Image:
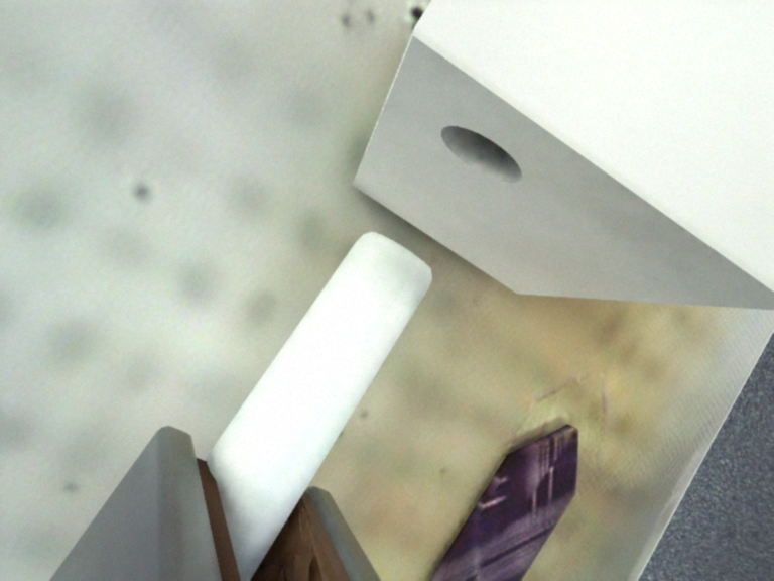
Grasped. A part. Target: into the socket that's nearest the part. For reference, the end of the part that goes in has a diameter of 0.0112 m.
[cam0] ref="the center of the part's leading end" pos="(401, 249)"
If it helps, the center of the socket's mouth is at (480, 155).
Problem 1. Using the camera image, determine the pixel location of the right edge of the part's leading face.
(437, 272)

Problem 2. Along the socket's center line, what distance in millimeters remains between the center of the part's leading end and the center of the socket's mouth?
16 mm

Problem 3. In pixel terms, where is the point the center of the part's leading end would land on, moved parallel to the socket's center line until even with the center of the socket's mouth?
(473, 135)

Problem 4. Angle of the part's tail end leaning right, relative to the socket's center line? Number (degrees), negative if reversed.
-0.6

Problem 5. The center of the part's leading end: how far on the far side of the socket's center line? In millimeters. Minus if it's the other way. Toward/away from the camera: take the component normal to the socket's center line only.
-4

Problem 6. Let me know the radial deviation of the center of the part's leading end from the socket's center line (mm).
5 mm
